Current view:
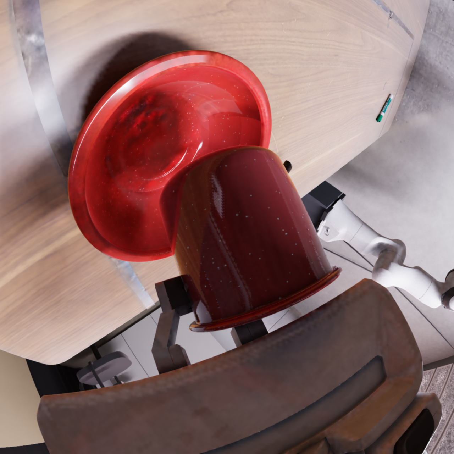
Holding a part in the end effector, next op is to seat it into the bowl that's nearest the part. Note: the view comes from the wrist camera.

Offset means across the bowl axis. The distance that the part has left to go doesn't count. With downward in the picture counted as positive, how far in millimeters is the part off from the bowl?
-7.9 mm

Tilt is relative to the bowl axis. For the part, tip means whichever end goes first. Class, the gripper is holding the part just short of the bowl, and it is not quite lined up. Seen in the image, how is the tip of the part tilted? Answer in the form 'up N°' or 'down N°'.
up 26°

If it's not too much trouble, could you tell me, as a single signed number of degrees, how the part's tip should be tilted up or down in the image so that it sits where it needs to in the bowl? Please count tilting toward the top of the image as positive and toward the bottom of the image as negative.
-26°

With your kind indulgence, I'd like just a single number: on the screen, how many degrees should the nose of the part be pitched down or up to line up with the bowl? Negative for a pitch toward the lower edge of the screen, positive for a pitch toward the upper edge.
-26°

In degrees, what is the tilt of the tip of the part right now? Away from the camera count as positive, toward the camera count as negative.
-9°

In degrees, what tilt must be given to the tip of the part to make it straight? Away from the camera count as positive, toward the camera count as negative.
+9°

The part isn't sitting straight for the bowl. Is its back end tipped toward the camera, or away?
Away

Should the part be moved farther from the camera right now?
No

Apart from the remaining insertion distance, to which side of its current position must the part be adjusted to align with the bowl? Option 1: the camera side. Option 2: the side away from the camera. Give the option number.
1
